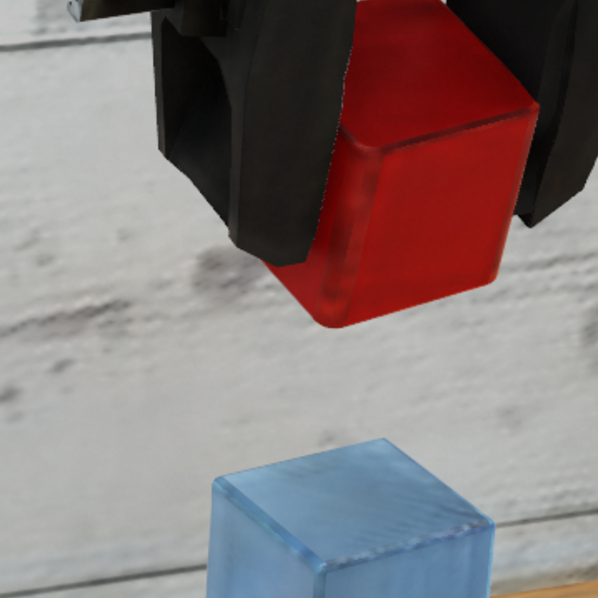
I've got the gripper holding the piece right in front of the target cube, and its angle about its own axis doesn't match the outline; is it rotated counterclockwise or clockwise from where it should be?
It's rotated 3° counterclockwise from where it should be.
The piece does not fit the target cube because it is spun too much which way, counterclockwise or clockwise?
counterclockwise
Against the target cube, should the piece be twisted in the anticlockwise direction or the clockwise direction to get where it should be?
clockwise
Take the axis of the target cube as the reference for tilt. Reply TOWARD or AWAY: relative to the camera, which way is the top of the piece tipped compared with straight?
TOWARD
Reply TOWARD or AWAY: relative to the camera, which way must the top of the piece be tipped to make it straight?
AWAY
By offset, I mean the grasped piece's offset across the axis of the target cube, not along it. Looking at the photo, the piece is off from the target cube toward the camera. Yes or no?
No
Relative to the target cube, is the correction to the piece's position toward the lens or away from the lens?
Toward the lens
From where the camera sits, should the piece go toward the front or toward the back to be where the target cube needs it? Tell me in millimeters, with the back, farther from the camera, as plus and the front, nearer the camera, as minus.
-4.3 mm
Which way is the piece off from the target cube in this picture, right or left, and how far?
Left, 2.2 mm
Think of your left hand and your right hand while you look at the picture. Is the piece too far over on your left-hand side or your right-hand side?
It's too far over on the left-hand side.
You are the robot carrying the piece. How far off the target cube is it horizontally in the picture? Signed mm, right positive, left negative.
-2.2 mm
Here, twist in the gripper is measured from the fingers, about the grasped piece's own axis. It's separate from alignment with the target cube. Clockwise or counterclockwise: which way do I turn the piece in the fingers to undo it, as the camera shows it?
clockwise
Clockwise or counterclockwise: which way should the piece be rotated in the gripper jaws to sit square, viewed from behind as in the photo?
Clockwise
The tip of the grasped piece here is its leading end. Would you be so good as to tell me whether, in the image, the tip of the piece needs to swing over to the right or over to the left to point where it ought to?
It needs to swing 7° over to the right.
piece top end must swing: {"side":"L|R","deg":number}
{"side":"L","deg":7}
